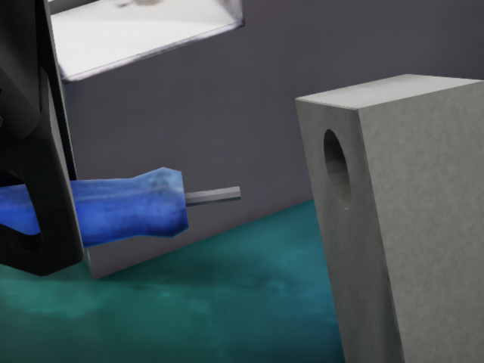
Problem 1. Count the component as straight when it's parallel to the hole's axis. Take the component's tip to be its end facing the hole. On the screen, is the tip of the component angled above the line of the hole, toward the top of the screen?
No
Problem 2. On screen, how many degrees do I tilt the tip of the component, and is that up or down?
5°, up
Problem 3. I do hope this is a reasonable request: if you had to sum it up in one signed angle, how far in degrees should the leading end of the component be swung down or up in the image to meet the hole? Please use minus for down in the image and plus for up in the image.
+5°
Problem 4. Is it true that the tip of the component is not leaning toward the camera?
No
